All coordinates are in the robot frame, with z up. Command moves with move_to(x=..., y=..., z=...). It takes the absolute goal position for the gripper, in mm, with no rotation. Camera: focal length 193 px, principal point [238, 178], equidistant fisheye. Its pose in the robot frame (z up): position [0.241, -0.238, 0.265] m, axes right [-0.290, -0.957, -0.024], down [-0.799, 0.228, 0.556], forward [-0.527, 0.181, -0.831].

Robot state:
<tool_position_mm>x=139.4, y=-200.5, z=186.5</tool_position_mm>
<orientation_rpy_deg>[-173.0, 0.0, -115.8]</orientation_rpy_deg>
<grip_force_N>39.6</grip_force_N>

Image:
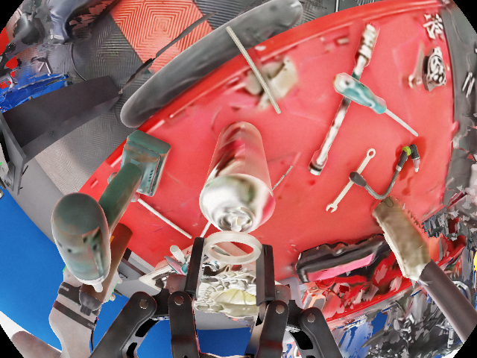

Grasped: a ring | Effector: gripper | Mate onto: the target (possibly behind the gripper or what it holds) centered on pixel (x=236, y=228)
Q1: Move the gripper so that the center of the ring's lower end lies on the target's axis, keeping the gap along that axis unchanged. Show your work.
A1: Now at x=139.4, y=-200.5, z=186.5
Move by x=-3.0, y=-1.0, z=0.0
x: 139.4 - 3.0 = 136.4
y: -200.5 - 1.0 = -201.5
z: 186.5 + 0.0 = 186.5
Answer: move_to(x=136.4, y=-201.5, z=186.5)
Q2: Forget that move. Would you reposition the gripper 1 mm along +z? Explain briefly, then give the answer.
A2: Now at x=139.4, y=-200.5, z=186.5
Move by x=0.0, y=0.0, z=1.0
x: 139.4 + 0.0 = 139.4
y: -200.5 + 0.0 = -200.5
z: 186.5 + 1.0 = 187.5
Answer: move_to(x=139.4, y=-200.5, z=187.5)
